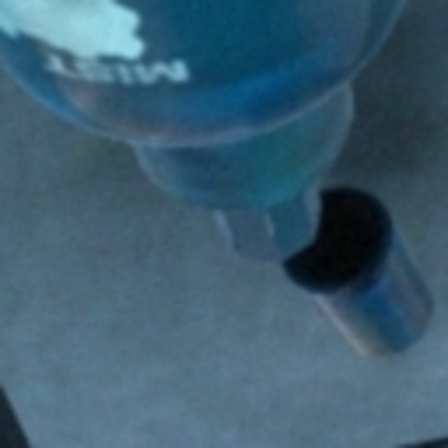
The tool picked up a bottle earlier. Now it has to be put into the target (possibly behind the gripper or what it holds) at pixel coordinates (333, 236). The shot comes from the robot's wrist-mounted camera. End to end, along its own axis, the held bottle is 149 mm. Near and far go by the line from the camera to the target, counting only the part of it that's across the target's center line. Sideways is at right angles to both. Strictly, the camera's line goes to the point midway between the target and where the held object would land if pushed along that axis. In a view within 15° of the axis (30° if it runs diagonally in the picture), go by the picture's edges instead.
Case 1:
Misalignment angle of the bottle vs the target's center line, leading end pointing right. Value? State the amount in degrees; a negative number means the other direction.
-11
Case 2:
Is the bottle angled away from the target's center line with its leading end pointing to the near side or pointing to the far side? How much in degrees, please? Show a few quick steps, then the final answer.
If it were straight, the bottle would be seen about 38° from end-on
It's seen about 29° from end-on
Its back end leans 38 - 29 = 9° to the near side, so its leading end points to the far side
Answer: 9° to the far side
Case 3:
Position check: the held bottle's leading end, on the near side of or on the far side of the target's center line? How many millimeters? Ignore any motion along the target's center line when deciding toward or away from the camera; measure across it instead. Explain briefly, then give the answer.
Leading end at (270, 216), target at (333, 236)
Gap along the axis ≈ 20.4 mm
Pushed straight in, it lands at (323, 286)
Its miss has a component of 35.1 px to the near side
Scale that way ≈ 5.8 px/mm
Offset = 35.1 / 5.8 = 6.1 mm
Answer: 6.1 mm to the near side
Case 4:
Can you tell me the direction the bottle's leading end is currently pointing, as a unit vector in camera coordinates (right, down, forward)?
[0.17, 0.60, 0.78]
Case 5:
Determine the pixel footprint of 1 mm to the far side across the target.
5.6
